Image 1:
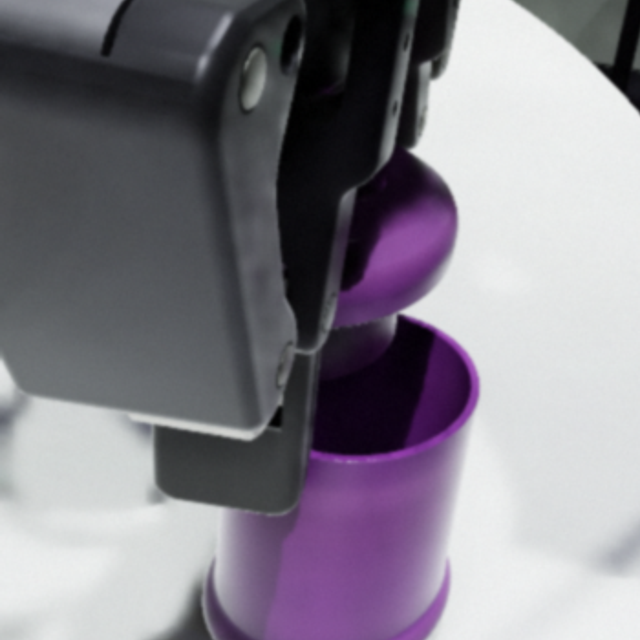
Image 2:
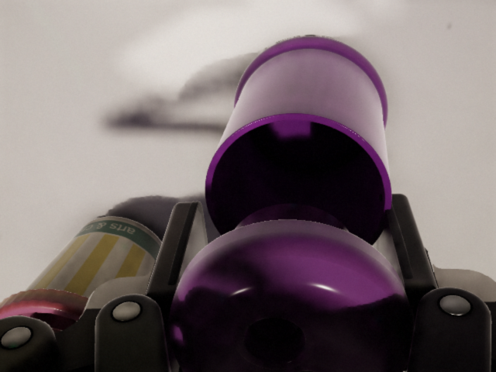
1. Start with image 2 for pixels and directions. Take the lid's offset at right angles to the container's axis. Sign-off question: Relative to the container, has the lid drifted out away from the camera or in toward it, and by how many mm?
Out away from the camera, 10 mm
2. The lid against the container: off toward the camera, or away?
away
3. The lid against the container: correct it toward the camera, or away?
toward the camera
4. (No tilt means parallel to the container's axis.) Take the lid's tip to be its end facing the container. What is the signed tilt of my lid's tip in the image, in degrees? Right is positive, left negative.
-4°
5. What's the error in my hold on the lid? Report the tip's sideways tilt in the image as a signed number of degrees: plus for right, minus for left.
-4°
